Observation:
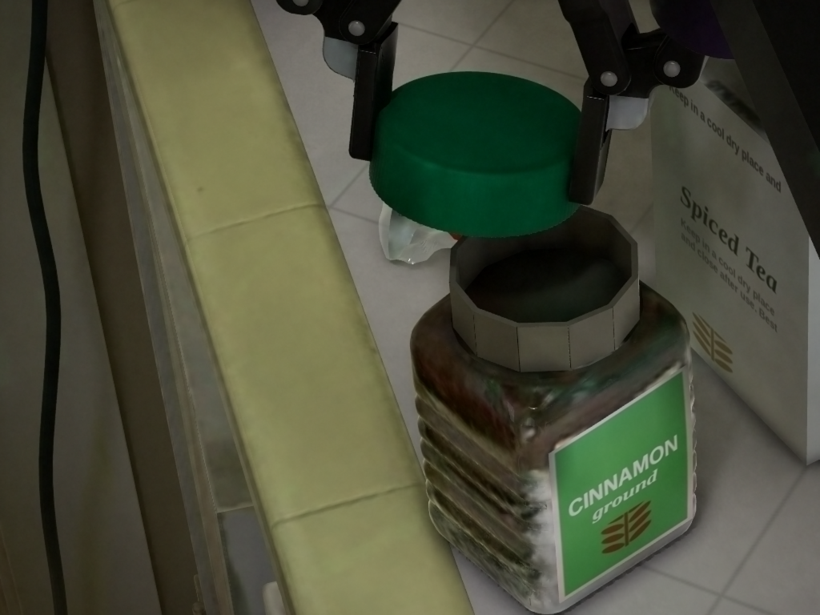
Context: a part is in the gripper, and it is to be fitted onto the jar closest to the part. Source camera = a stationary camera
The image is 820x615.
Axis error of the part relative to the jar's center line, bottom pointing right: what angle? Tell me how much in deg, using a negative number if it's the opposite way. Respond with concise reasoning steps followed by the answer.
Bottom at (476, 181)
20 mm back along its center line: (482, 124)
If it were straight, that would be at (472, 131)
The difference has a component of 10.8 px right
At about 3.29 px/mm, that's 10.8 / 3.29 = 3.3 mm
Its back end leans asin(3.3 / 20) = 9° that way, so its bottom points left
=> -9
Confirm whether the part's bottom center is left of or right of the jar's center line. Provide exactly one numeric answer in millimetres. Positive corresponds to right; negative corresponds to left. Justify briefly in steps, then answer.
Bottom at (476, 181), jar at (543, 262)
Gap along the axis ≈ 22.0 mm
Pushed straight on, it lands at (480, 234)
Its miss has a component of 60.3 px left
Scale that way ≈ 3.21 px/mm
Offset = 60.3 / 3.21 = 18.8 mm
=> -18.8
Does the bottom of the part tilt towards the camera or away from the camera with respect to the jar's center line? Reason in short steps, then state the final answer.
If it were straight, the part would be seen about 50° from end-on
It's seen about 60° from end-on
Its back end leans 60 - 50 = 10° away from the camera, so its bottom points towards the camera
=> towards
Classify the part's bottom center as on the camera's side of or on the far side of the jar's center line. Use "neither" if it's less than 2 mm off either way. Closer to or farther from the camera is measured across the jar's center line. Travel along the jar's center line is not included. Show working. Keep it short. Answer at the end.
Bottom at (476, 181), jar at (543, 262)
Gap along the axis ≈ 22.0 mm
Pushed straight on, it lands at (480, 234)
Its miss has a component of 32.4 px away from the camera
Scale that way ≈ 2.13 px/mm
Offset = 32.4 / 2.13 = 15.2 mm
=> far side
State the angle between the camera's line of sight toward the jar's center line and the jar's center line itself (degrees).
48
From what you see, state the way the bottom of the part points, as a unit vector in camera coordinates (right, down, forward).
[-0.08, 0.84, 0.54]
